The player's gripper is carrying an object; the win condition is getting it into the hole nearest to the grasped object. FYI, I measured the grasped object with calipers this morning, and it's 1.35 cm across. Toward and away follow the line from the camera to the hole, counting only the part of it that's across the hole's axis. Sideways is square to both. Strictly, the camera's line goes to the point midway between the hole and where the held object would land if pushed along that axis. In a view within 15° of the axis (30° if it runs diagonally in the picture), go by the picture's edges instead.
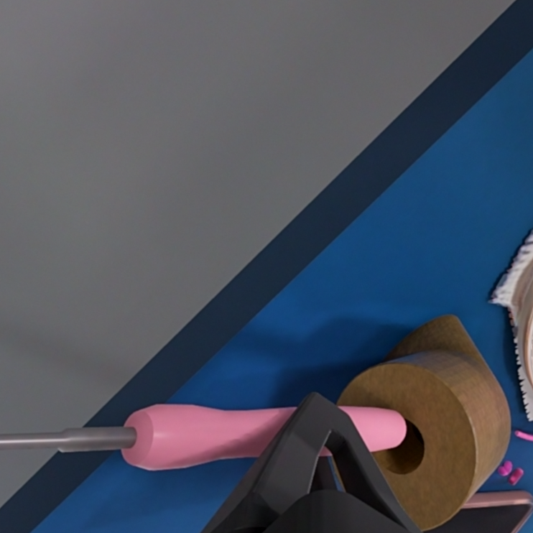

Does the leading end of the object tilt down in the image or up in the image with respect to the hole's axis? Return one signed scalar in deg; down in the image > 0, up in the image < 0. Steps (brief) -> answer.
Leading end at [392, 428]
50 mm back along its center line: [293, 431]
If it were straight, that would be at [316, 469]
The difference has a component of 44.7 px up in the image
At about 3.92 px/mm, that's 44.7 / 3.92 = 11.4 mm
Its tail end leans asin(11.4 / 50) = 13° that way, so its leading end points down in the image
Final answer: +13

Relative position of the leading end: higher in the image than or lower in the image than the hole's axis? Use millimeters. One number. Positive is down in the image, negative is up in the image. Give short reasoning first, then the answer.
Leading end at [392, 428], hole at [399, 445]
Gap along the axis ≈ 3.2 mm
Pushed straight in, it lands at [396, 426]
Its miss has a component of 17.9 px up in the image
Scale that way ≈ 3.11 px/mm
Offset = 17.9 / 3.11 = 5.8 mm
Final answer: -5.8

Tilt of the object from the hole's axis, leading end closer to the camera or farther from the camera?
closer
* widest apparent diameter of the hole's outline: 59 px
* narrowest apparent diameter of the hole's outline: 49 px
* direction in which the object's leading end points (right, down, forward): [0.53, 0.28, 0.80]
